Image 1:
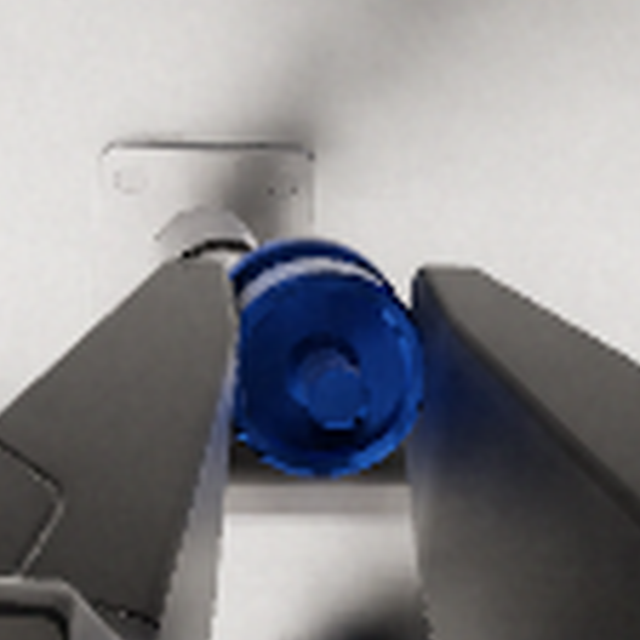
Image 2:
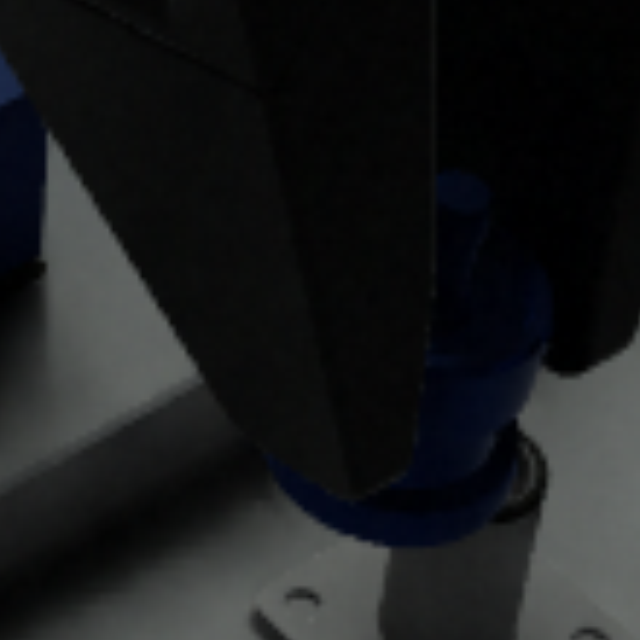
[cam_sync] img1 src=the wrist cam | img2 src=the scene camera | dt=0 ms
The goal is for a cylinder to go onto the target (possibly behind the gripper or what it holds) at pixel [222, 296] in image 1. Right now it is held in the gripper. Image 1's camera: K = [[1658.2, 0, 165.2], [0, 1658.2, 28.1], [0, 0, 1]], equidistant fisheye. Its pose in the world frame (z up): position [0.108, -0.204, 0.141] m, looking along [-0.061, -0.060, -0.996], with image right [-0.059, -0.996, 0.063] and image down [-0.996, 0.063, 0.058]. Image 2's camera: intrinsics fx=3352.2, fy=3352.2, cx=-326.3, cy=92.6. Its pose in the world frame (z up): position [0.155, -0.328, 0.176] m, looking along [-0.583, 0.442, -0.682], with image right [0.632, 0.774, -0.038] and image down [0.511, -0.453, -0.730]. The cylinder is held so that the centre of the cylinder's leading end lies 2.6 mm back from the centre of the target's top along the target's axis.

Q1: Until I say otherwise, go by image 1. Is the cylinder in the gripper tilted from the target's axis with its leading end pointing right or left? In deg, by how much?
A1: Right, 2.6°
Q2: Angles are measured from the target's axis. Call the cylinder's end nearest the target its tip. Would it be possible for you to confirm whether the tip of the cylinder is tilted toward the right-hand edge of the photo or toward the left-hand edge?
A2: It is tilted toward the right-hand edge.
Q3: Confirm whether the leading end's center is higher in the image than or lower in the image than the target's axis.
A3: Lower
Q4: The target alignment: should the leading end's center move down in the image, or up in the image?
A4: Up
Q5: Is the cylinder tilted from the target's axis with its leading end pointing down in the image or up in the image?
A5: Down
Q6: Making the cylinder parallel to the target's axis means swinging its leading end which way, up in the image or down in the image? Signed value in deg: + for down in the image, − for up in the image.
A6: -3.9
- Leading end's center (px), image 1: [301, 335]
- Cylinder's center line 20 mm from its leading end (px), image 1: [334, 392]
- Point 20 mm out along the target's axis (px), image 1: [254, 367]
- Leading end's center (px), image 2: [385, 453]
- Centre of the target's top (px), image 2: [476, 463]
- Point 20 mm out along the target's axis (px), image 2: [522, 224]
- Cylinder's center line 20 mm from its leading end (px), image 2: [454, 217]
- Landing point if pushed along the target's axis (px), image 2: [380, 483]
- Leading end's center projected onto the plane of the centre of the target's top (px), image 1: [296, 326]
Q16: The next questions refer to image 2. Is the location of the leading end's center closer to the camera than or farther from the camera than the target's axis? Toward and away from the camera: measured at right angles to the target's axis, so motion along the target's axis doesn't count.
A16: Closer
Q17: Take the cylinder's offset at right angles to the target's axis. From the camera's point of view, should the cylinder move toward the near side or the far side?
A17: Toward the far side.
